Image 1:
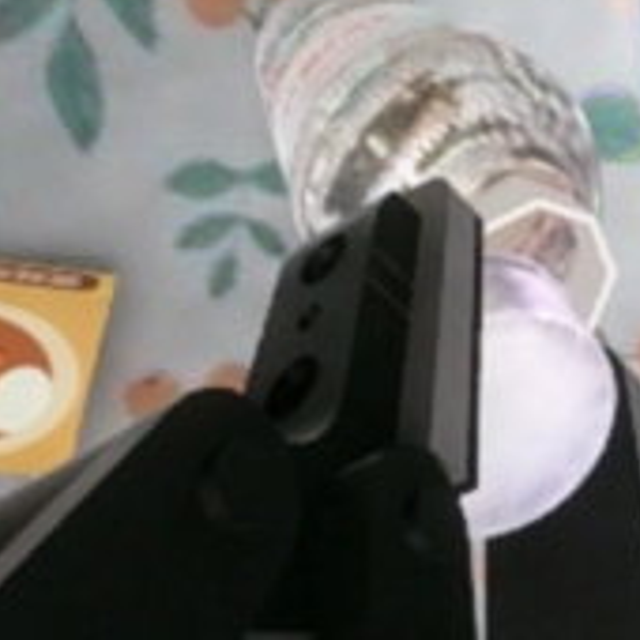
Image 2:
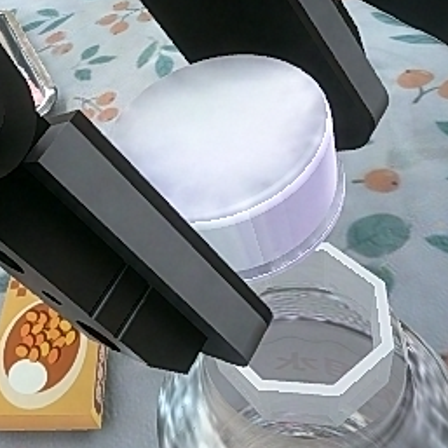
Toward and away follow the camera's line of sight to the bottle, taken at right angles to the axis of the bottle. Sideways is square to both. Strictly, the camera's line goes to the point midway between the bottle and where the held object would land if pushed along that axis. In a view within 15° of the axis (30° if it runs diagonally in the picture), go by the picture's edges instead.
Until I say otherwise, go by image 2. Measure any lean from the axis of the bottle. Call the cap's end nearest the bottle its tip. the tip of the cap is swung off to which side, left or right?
right
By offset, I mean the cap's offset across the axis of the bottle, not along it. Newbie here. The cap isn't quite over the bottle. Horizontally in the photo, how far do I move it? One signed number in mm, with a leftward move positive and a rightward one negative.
-6.9 mm
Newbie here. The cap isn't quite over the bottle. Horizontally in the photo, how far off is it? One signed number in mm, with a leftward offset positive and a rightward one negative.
+6.9 mm
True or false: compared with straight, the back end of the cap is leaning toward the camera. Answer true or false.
true
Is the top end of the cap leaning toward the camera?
Yes
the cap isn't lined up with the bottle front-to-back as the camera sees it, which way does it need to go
forward, toward the camera
